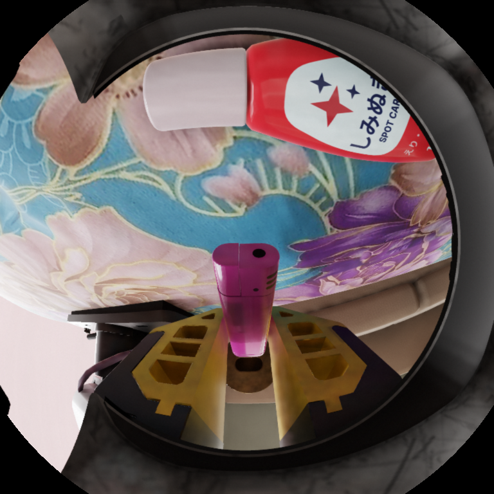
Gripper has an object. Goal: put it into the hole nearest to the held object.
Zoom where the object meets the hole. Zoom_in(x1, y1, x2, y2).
zoom_in(180, 300, 300, 420)
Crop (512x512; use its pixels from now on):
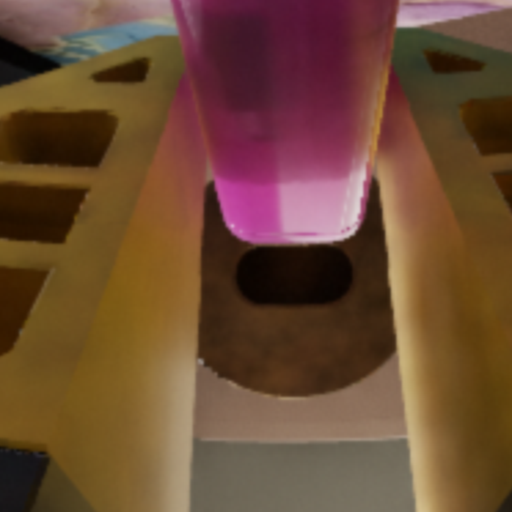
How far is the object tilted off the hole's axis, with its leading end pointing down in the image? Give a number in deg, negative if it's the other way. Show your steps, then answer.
Leading end at (294, 211)
50 mm back along its center line: (287, 36)
If it were straight, that would be at (293, 178)
The difference has a component of 146.3 px up in the image
At about 10.62 px/mm, that's 146.3 / 10.62 = 13.8 mm
Its back end leans asin(13.8 / 50) = 16° that way, so its leading end points down in the image
So: 16
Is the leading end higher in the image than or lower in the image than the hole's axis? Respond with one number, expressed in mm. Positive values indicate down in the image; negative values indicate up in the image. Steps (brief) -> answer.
Leading end at (294, 211), hole at (294, 275)
Gap along the axis ≈ 20.7 mm
Pushed straight in, it lands at (294, 218)
Its miss has a component of 57.2 px up in the image
Scale that way ≈ 5.81 px/mm
Offset = 57.2 / 5.81 = 9.8 mm
So: -9.8
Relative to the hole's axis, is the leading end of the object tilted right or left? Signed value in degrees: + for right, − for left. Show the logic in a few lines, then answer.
Leading end at (294, 211)
50 mm back along its center line: (287, 36)
If it were straight, that would be at (293, 178)
The difference has a component of 6.0 px left
At about 11.13 px/mm, that's 6.0 / 11.13 = 0.5 mm
Its back end leans asin(0.5 / 50) = 1° that way, so its leading end points right
So: 1
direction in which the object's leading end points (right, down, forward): [0.02, 0.75, 0.66]
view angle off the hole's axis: 1 deg
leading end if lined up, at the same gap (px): (294, 277)
